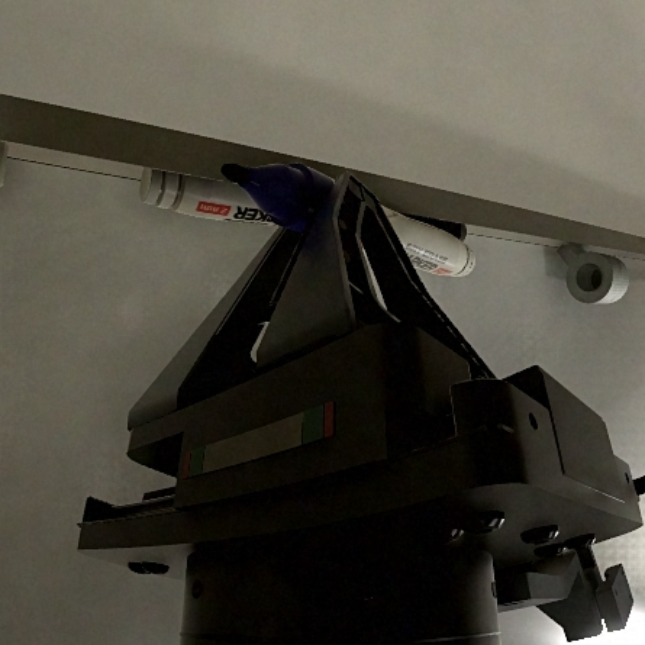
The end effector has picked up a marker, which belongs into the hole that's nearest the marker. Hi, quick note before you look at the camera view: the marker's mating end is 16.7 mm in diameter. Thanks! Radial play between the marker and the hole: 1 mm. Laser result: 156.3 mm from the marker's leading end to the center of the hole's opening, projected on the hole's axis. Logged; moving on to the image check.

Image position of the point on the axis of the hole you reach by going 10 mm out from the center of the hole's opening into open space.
(583, 276)
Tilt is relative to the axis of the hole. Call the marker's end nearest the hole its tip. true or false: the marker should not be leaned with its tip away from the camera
true
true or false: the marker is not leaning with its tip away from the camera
false
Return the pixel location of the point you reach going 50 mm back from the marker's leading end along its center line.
(397, 236)
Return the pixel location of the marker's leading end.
(461, 261)
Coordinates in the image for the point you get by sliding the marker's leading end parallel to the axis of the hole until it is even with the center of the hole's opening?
(589, 277)
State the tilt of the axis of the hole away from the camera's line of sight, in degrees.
20°
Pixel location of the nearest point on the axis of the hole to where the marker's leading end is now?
(461, 261)
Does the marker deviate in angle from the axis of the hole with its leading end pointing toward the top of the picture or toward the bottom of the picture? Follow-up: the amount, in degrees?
Down, 6°
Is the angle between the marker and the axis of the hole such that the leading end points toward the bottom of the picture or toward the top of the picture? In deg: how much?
Down, 6°
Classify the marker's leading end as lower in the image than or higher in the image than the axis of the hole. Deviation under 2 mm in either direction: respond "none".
none
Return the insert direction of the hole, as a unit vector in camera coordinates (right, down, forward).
[0.71, 0.17, 0.68]
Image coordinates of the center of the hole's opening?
(589, 277)
